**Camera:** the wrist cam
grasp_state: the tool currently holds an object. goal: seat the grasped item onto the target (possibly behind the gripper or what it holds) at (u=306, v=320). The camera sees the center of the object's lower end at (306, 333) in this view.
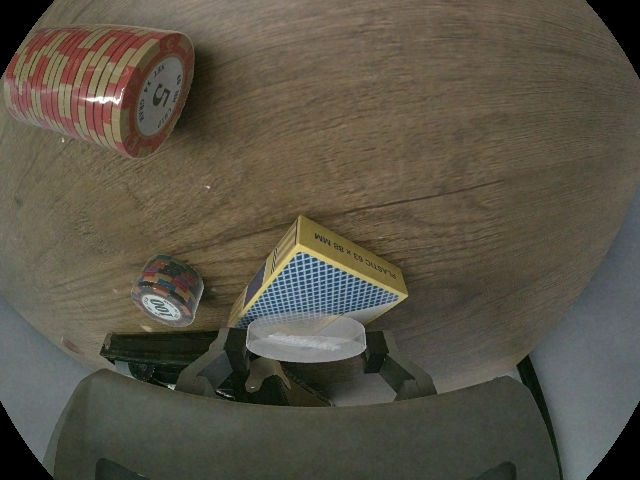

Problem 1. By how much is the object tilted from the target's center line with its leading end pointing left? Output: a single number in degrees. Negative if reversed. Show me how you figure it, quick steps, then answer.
Leading end at (306, 333)
10 mm back along its center line: (306, 351)
If it were straight, that would be at (306, 350)
The difference has a component of 0.1 px right
At about 1.99 px/mm, that's 0.1 / 1.99 = 0.1 mm
Its tail end leans asin(0.1 / 10) = 1° that way, so its leading end points left
Final answer: 1
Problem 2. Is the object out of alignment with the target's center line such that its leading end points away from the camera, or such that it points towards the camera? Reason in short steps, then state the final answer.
If it were straight, the object would be seen about 62° from end-on
It's seen about 73° from end-on
Its tail end leans 73 - 62 = 11° away from the camera, so its leading end points towards the camera
Final answer: towards
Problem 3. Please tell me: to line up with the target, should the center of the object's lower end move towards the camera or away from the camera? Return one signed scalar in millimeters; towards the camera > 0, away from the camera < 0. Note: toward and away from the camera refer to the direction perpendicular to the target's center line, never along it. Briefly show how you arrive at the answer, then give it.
Leading end at (306, 333), target at (306, 320)
Gap along the axis ≈ 8.4 mm
Pushed straight on, it lands at (306, 319)
Its miss has a component of 0.8 px towards the camera
Scale that way ≈ 0.93 px/mm
Offset = 0.8 / 0.93 = 0.9 mm
Final answer: -0.9
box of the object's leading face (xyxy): [248, 311, 364, 347]
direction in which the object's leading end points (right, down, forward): [-0.01, -0.78, 0.63]
